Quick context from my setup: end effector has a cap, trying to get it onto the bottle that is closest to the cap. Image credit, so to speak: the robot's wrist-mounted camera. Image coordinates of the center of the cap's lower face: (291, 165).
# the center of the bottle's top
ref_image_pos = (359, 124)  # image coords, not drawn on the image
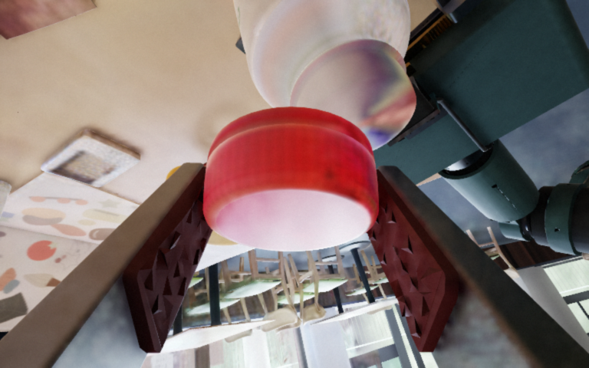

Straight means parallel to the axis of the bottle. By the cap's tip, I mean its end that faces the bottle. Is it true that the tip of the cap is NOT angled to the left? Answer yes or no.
yes
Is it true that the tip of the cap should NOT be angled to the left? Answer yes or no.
no
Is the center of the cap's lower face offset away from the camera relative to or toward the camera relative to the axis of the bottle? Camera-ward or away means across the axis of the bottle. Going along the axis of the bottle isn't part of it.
Toward
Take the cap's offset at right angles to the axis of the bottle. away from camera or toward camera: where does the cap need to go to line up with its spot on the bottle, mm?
away from camera, 13 mm
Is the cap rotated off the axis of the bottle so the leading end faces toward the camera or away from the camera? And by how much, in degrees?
Away, 4.0°
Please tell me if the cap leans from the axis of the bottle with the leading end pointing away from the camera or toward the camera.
Away
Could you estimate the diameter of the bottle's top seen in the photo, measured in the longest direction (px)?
121 px
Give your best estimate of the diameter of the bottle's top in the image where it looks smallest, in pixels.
70 px
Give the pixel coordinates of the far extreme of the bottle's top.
(365, 154)
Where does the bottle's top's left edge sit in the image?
(306, 145)
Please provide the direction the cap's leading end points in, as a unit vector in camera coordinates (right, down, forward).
[-0.01, -0.85, 0.52]
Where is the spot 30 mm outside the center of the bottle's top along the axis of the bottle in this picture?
(397, 208)
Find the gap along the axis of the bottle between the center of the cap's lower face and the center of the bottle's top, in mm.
15 mm
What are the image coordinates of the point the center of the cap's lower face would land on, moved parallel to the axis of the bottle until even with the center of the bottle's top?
(280, 123)
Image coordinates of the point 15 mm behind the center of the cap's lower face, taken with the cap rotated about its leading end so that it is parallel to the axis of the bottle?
(304, 217)
